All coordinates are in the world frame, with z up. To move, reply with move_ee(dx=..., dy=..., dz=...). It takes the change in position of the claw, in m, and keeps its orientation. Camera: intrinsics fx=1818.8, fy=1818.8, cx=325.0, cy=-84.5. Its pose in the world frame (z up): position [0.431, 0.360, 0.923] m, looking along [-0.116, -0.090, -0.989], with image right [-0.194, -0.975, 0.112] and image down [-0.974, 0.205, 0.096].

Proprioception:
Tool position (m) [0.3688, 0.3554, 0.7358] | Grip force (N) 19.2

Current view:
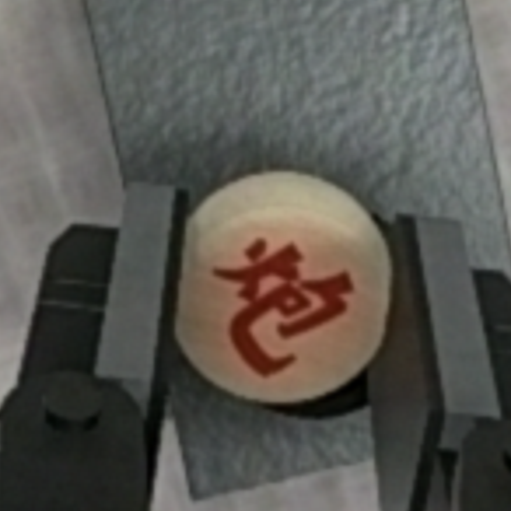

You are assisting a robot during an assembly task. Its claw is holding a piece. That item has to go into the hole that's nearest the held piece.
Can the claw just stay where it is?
move_ee(dx=0.0000, dy=0.0000, dz=0.0000)
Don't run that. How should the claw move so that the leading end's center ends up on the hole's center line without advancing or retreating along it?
move_ee(dx=-0.0088, dy=-0.0036, dz=0.0000)
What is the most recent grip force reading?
19.2 N
